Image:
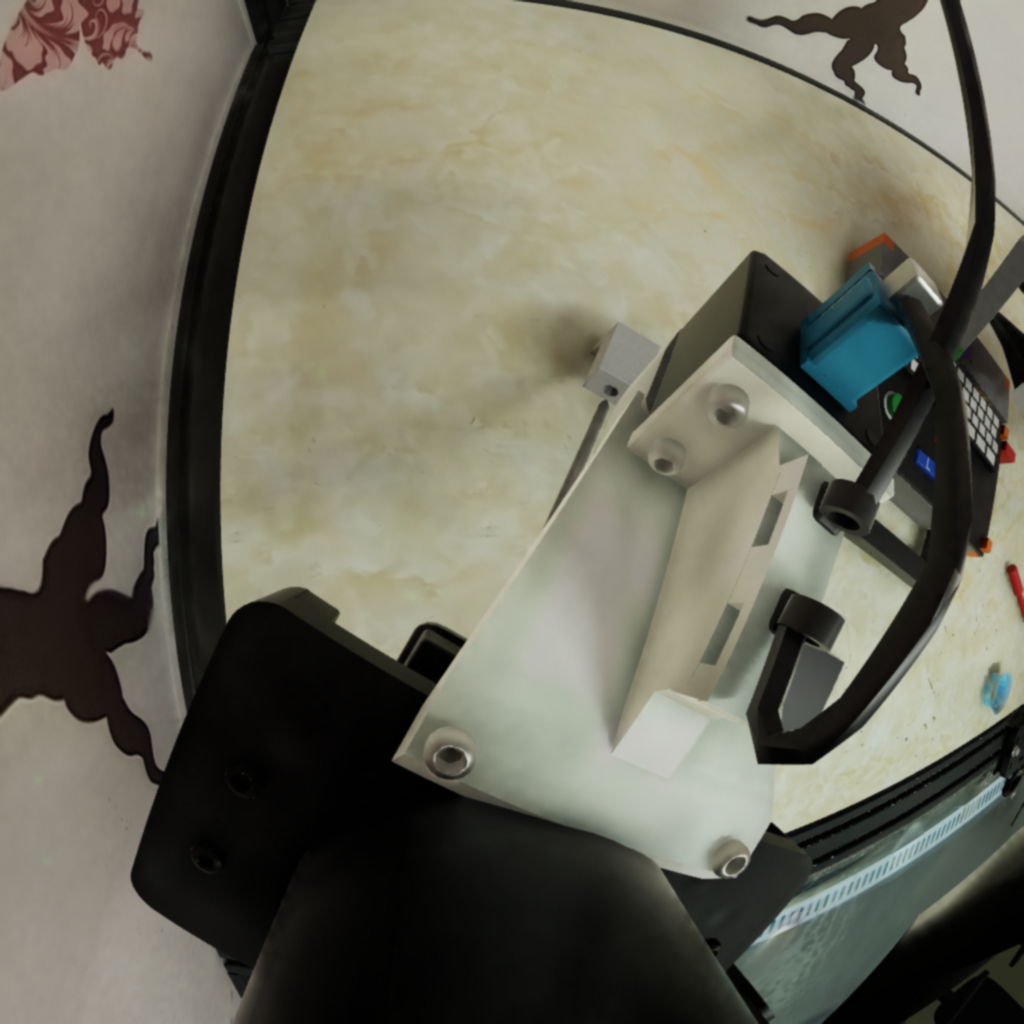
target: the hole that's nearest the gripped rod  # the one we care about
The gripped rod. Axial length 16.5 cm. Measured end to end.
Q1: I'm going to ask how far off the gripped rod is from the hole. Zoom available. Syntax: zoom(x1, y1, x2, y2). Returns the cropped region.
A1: zoom(550, 380, 650, 480)
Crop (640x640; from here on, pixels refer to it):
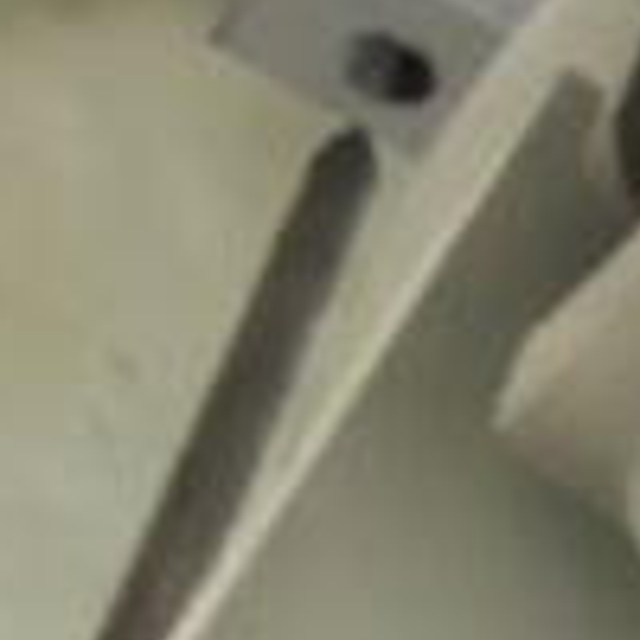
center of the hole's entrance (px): (383, 69)
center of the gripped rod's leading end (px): (359, 135)
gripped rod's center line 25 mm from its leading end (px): (271, 339)
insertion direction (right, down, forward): [0.39, -0.87, 0.31]
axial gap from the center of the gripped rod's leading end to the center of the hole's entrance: 5.0 mm
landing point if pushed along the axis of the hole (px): (379, 85)
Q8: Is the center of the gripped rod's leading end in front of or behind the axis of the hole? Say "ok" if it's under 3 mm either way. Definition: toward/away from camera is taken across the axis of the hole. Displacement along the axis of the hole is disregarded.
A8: ok
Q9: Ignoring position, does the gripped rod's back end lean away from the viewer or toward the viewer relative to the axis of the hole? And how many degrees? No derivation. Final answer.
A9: toward, 16°
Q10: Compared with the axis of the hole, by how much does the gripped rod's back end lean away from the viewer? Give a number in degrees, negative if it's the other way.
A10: -16
